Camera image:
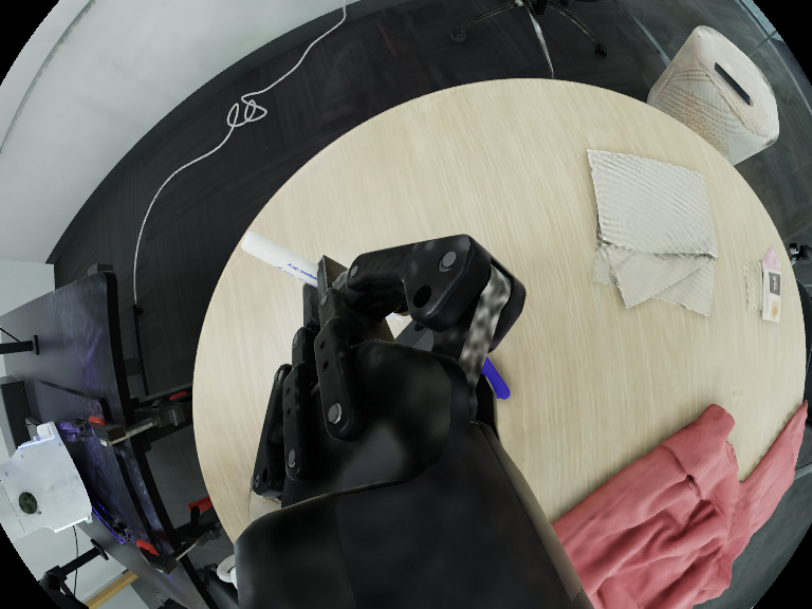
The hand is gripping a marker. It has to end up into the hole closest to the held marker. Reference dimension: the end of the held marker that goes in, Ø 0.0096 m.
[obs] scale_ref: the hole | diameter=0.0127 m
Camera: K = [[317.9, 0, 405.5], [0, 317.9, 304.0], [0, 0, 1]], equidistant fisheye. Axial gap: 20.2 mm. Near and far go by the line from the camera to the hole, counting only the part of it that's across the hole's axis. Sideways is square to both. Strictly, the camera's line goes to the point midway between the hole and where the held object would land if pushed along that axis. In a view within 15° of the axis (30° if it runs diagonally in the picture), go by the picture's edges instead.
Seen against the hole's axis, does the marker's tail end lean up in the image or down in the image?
down
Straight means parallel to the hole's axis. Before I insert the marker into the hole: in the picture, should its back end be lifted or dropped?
Lifted
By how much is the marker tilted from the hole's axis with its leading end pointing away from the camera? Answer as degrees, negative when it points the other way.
11
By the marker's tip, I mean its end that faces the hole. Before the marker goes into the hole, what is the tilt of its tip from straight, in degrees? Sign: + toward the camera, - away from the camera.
-11°
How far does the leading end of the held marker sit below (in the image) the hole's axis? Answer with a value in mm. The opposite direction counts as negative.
6
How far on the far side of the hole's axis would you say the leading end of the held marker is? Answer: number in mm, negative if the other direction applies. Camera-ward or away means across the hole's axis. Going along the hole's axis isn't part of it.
-16
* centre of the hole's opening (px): (421, 324)
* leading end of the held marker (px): (403, 320)
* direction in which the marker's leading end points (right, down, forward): [0.72, 0.39, 0.58]
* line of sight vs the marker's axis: 54°
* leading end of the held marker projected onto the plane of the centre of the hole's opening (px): (423, 339)
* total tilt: 17°
